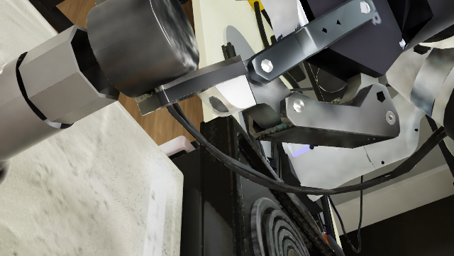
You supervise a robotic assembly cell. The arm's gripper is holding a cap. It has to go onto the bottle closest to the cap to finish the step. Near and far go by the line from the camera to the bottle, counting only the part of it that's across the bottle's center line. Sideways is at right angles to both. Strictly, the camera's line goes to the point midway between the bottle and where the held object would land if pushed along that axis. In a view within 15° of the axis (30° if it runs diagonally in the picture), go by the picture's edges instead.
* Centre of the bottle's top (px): [96, 62]
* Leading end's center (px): [115, 53]
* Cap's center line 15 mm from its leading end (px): [153, 35]
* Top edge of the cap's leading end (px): [91, 6]
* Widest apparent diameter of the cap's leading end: 100 px
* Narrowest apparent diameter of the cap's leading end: 40 px
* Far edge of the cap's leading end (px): [132, 44]
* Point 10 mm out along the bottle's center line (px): [120, 49]
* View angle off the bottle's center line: 63 degrees
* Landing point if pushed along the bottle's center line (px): [101, 61]
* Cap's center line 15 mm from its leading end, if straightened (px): [152, 33]
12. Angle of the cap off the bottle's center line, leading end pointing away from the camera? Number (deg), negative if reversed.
-1
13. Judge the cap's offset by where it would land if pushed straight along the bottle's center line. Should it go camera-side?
Yes.
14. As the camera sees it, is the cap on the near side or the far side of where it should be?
the far side
